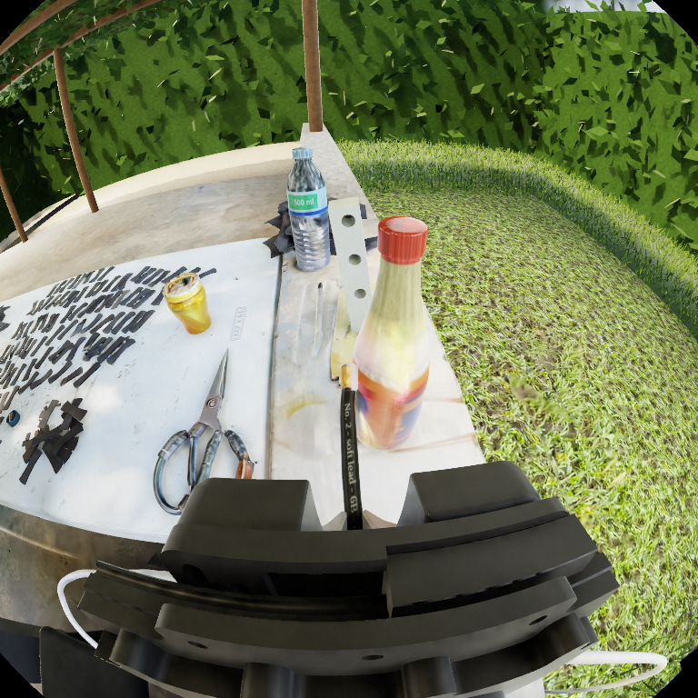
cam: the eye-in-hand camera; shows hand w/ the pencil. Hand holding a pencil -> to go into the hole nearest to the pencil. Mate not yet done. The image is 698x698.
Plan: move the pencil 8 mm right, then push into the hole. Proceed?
No. Swing the pencil's rear end 3° away from the camera, pivoting on its leading end. Then make that move, and slide it straight in.
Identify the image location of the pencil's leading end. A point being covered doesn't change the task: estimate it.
x=349, y=368
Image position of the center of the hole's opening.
x=354, y=259
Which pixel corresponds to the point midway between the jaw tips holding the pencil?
x=353, y=517
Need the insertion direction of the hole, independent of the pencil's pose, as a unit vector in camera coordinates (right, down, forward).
[-0.01, -0.71, 0.70]
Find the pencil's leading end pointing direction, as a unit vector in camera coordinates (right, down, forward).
[-0.03, -0.67, 0.74]
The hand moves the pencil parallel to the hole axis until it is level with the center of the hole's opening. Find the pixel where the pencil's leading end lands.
x=347, y=259
